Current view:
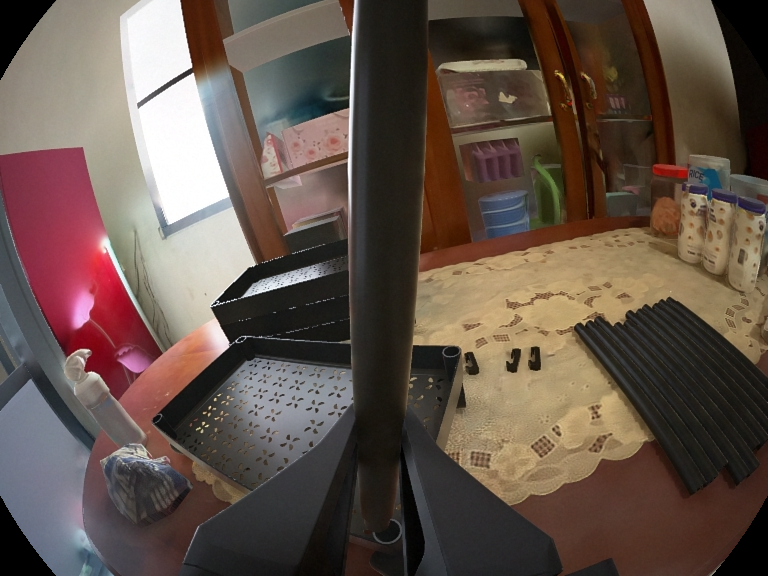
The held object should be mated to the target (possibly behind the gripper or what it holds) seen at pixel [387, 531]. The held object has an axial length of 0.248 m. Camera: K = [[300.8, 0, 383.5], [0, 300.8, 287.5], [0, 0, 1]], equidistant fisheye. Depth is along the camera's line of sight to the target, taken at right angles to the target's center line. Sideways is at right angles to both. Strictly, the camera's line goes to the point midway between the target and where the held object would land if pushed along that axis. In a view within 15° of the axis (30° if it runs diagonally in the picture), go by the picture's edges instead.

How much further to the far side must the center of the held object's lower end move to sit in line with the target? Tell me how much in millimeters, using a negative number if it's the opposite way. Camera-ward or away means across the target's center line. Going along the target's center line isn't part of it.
-3.4

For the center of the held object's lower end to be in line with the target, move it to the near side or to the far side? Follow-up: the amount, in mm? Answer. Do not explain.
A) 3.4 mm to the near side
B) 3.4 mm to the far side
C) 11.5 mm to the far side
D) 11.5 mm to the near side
A

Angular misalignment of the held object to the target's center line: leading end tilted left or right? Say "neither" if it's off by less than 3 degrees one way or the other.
left

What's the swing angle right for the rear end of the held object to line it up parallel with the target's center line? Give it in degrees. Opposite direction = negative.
-13

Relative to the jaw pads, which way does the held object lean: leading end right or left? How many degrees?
0 degrees
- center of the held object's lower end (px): (377, 522)
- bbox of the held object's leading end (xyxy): [364, 512, 389, 532]
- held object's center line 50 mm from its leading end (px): (378, 480)
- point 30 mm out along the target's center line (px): (373, 513)
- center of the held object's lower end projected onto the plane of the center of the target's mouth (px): (382, 528)
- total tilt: 15 degrees
